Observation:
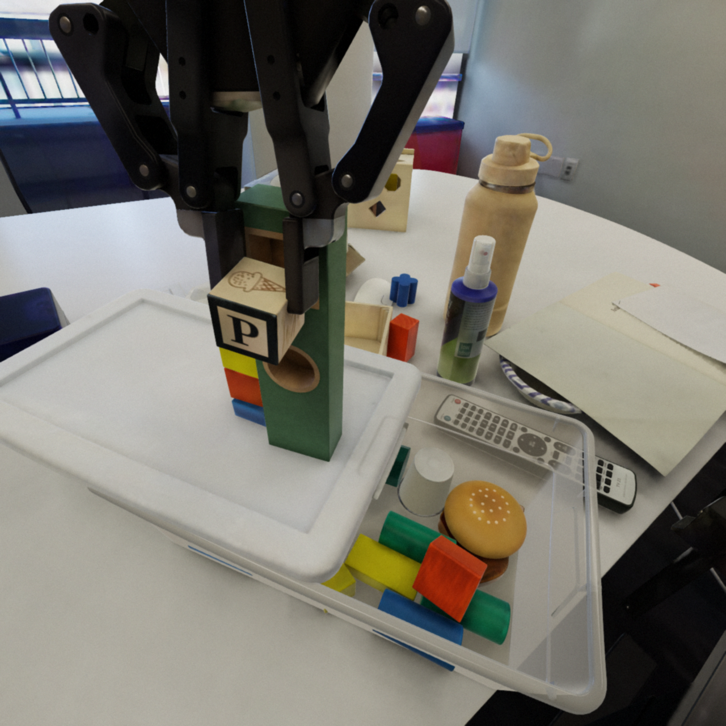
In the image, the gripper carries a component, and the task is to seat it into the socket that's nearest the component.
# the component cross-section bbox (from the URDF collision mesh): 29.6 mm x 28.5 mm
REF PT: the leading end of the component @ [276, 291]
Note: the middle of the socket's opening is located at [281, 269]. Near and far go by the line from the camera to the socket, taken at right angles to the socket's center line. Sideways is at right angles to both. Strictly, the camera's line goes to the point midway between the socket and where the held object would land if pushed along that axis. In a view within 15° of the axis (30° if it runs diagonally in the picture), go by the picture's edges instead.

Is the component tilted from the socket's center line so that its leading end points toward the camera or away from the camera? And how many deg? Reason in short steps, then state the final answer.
If it were straight, the component would be seen about 41° from end-on
It's seen about 44° from end-on
Its tail end leans 44 - 41 = 3° away from the camera, so its leading end points toward the camera
Answer: toward, 3 deg
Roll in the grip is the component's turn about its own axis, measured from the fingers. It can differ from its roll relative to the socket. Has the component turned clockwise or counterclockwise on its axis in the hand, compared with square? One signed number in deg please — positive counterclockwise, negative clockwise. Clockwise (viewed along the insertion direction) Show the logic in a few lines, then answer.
Across its leading end, its midline runs from [246, 282] to [305, 300]
Square in the fingers, that would run from [247, 286] to [305, 295]
So it's rolled about 10° clockwise
Answer: -10
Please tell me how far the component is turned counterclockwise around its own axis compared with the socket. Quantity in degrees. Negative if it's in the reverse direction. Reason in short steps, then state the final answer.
Across its leading end, its midline runs from [246, 282] to [305, 300]
Matched to the socket, that would run from [247, 285] to [305, 297]
So it's rolled about 7° clockwise
Answer: -7
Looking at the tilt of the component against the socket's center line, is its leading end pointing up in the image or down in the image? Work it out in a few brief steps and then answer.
Leading end at [276, 291]
30 mm back along its center line: [244, 330]
If it were straight, that would be at [242, 325]
The difference has a component of 5.0 px down in the image
At about 2.53 px/mm, that's 5.0 / 2.53 = 2.0 mm
Its tail end leans asin(2.0 / 30) = 4° that way, so its leading end points up in the image
Answer: up
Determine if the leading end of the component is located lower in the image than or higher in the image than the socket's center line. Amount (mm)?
lower, 5.0 mm
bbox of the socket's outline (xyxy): [248, 233, 313, 303]
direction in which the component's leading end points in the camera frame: [0.29, -0.67, 0.68]
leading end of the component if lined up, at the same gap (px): [268, 282]
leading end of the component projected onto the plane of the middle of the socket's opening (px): [288, 278]
